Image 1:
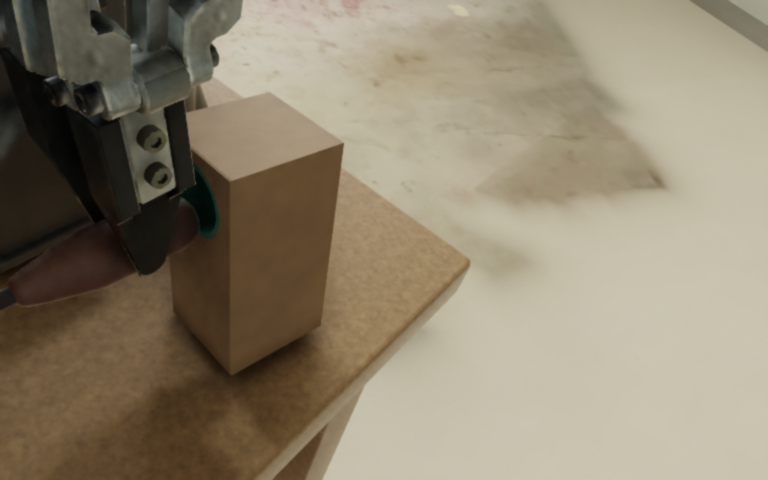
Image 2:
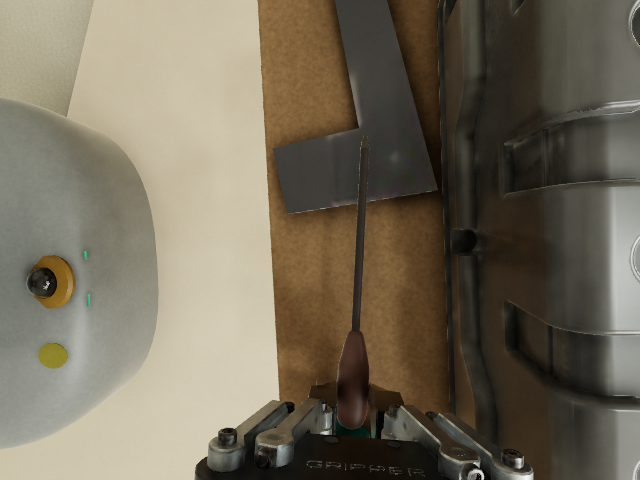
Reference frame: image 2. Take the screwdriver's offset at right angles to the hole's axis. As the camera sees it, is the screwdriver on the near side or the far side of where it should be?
the far side

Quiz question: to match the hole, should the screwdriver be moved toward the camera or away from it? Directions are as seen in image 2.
Toward it

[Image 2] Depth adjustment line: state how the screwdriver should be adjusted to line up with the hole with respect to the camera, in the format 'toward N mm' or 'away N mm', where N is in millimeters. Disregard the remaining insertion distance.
toward 6.1 mm

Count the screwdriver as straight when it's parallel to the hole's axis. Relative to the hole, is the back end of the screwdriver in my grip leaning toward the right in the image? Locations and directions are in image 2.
No

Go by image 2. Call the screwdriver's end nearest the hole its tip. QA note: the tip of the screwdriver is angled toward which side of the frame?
Right

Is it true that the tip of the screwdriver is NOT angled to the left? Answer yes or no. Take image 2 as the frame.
yes
